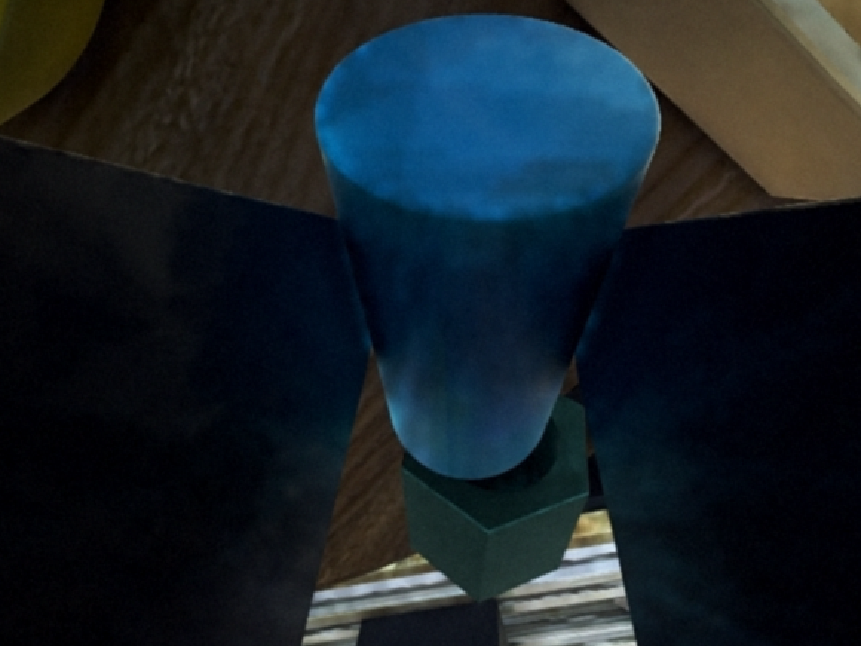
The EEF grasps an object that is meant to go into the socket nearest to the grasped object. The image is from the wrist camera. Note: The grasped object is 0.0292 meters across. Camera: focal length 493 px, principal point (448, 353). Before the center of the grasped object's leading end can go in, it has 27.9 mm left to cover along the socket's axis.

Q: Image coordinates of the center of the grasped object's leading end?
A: (468, 403)

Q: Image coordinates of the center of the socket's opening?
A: (497, 435)

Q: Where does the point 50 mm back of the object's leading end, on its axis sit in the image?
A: (480, 188)

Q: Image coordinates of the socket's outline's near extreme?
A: (493, 490)

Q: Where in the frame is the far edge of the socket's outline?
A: (500, 388)

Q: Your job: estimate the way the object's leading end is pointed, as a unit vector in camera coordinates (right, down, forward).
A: [0.01, 0.52, 0.85]

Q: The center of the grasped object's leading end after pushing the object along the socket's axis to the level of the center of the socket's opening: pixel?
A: (464, 480)

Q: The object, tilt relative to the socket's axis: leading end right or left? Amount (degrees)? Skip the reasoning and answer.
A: Left, 1°

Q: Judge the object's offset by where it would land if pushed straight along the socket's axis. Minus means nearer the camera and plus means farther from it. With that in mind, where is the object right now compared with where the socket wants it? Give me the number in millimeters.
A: -13.4 mm

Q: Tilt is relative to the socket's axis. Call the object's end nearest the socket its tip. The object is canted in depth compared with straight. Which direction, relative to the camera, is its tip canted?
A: Away from the camera
